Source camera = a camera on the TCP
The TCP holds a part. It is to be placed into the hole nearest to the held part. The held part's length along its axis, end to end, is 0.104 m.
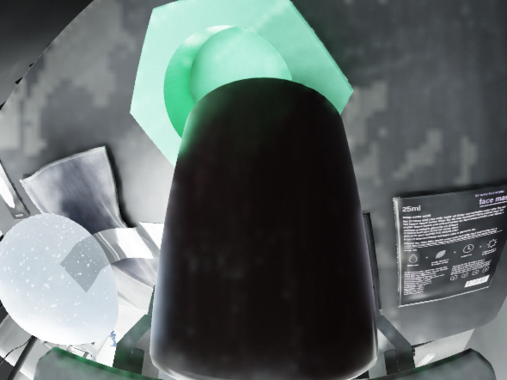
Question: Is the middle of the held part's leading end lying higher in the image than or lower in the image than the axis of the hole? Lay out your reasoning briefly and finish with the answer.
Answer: Leading end at [264, 141], hole at [224, 99]
Gap along the axis ≈ 20.8 mm
Pushed straight in, it lands at [271, 127]
Its miss has a component of 25.8 px toward the bottom of the picture
Scale that way ≈ 1.64 px/mm
Offset = 25.8 / 1.64 = 15.7 mm
Answer: lower

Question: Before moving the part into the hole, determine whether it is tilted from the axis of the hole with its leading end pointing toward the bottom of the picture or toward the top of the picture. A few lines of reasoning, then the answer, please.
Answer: Leading end at [264, 141]
50 mm back along its center line: [264, 236]
If it were straight, that would be at [236, 198]
The difference has a component of 45.9 px toward the bottom of the picture
At about 1.98 px/mm, that's 45.9 / 1.98 = 23.2 mm
Its rear end leans asin(23.2 / 50) = 28° that way, so its leading end points toward the top of the picture
Answer: up

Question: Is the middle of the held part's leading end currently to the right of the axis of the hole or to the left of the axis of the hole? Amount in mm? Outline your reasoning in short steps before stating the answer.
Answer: Leading end at [264, 141], hole at [224, 99]
Gap along the axis ≈ 20.8 mm
Pushed straight in, it lands at [271, 127]
Its miss has a component of 46.9 px to the right
Scale that way ≈ 1.67 px/mm
Offset = 46.9 / 1.67 = 28.1 mm
Answer: right, 28.1 mm
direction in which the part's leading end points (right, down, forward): [-0.01, -0.81, 0.58]
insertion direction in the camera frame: [0.18, -0.45, 0.88]
